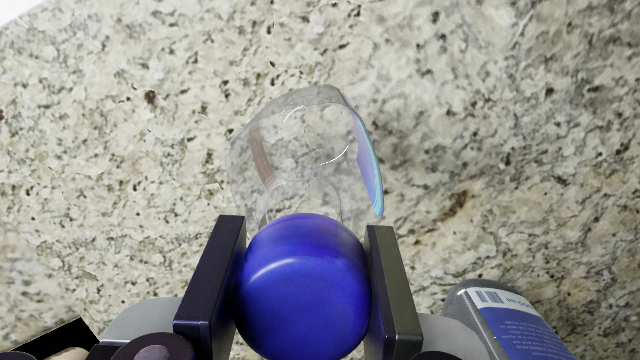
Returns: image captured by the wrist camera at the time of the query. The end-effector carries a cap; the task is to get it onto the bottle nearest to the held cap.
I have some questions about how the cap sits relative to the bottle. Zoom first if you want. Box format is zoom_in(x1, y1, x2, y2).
zoom_in(180, 90, 430, 340)
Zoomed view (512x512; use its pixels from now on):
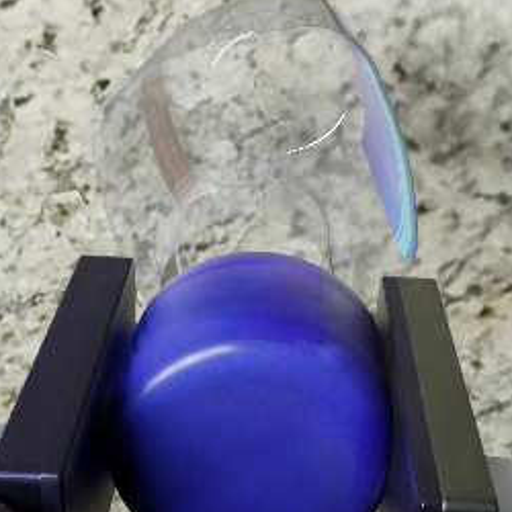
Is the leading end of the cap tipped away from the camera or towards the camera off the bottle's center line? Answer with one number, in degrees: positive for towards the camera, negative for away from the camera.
2.2
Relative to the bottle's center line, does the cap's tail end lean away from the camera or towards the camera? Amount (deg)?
Away, 2.2 deg
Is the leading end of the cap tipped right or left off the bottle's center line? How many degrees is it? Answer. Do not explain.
Right, 0.6 deg
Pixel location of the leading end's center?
(257, 366)
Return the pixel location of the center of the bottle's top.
(252, 253)
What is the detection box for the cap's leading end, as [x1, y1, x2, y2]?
[130, 250, 384, 471]
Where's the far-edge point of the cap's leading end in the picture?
(249, 471)
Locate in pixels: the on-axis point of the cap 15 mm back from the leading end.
(251, 442)
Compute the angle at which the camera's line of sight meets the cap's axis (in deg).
31.3 deg
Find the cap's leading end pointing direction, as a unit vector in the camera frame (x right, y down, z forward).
[0.01, -0.33, 0.95]
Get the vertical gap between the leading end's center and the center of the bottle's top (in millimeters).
37.5 mm
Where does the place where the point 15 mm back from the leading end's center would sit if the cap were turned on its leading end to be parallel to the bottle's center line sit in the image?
(253, 438)
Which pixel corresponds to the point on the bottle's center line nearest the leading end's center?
(242, 367)
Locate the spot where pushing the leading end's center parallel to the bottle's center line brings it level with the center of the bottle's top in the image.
(264, 252)
